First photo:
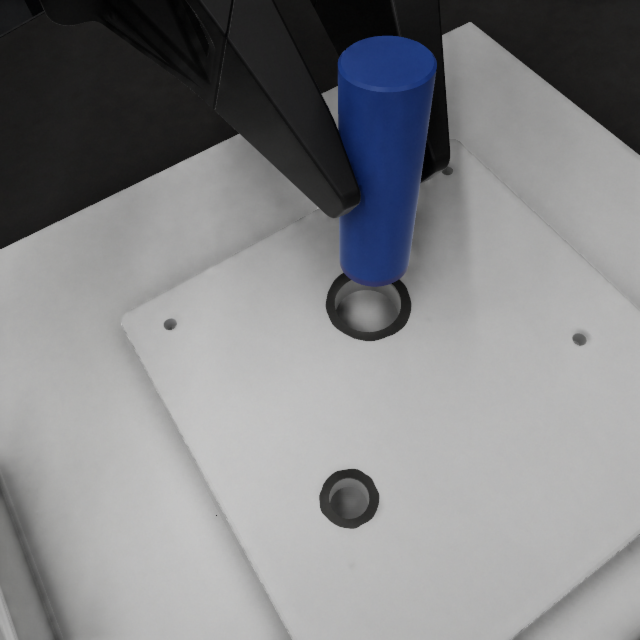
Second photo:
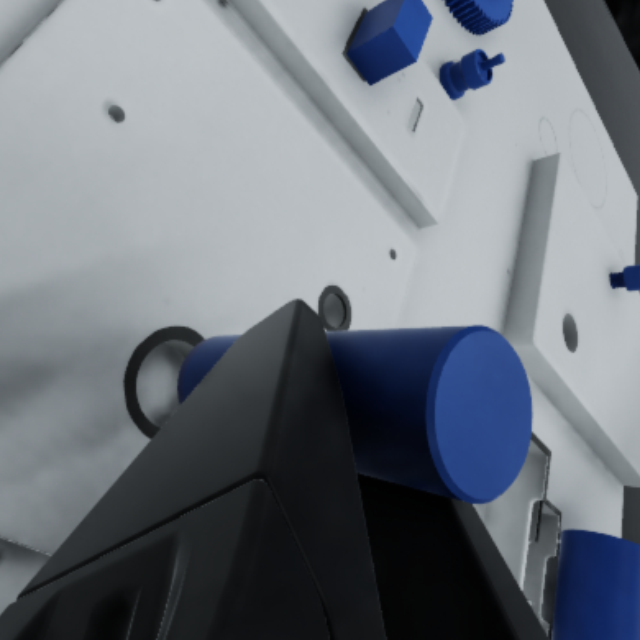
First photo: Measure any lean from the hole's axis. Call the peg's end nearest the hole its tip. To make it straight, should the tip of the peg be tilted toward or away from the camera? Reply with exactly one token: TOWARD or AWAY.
AWAY
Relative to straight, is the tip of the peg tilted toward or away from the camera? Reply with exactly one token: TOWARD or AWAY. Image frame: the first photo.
TOWARD
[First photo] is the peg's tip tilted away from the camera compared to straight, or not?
no
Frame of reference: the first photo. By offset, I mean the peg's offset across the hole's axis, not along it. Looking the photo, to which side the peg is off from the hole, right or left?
Right
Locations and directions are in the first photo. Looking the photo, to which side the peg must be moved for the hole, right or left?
Left
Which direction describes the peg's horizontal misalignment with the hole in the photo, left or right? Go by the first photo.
Right
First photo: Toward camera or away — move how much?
2 mm toward the camera.
